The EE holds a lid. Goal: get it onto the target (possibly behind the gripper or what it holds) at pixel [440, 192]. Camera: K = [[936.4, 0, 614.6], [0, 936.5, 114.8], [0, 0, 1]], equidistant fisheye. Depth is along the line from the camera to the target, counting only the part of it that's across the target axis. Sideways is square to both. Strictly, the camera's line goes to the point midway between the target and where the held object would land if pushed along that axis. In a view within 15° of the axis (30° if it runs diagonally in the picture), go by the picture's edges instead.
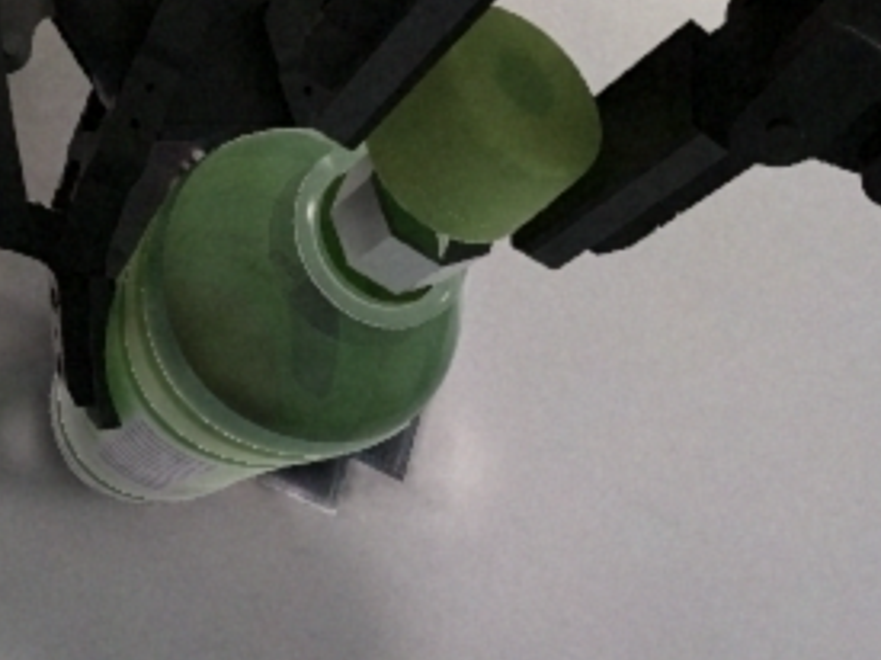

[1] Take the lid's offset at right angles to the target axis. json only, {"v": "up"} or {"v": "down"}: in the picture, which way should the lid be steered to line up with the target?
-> {"v": "down"}
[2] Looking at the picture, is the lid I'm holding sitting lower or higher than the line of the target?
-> higher
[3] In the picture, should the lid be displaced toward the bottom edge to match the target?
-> Yes
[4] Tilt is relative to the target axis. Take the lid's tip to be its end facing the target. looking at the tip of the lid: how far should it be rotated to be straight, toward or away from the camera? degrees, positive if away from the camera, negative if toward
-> +9°
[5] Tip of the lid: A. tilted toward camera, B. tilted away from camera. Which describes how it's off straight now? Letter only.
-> A
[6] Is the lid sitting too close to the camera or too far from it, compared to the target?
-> Too close
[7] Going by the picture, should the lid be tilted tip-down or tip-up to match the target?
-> tip-up
